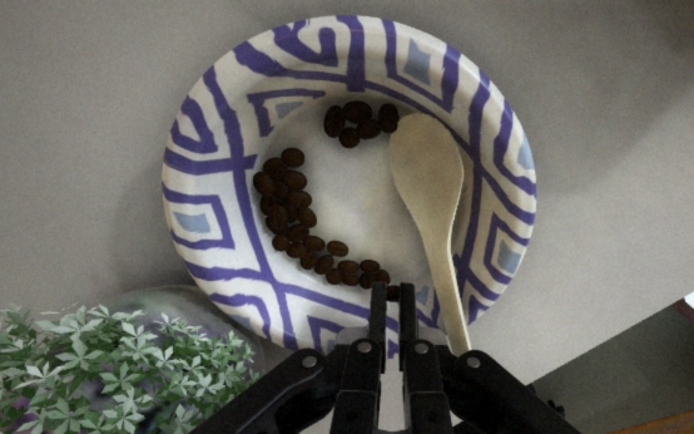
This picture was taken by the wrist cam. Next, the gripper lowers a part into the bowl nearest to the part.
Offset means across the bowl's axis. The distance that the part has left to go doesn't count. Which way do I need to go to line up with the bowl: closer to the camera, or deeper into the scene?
Closer to the camera.

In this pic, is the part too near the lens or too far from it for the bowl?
Too far

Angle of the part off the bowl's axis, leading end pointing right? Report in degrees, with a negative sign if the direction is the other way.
0

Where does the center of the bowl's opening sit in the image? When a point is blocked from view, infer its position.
[364, 242]

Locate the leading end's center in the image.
[393, 290]

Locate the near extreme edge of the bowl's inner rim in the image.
[344, 52]

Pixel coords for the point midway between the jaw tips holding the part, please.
[393, 297]

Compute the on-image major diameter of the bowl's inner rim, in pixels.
331 px

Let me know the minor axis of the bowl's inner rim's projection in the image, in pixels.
294 px

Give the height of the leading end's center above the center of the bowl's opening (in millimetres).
0.4 mm

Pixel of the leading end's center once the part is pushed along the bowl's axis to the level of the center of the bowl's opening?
[393, 290]
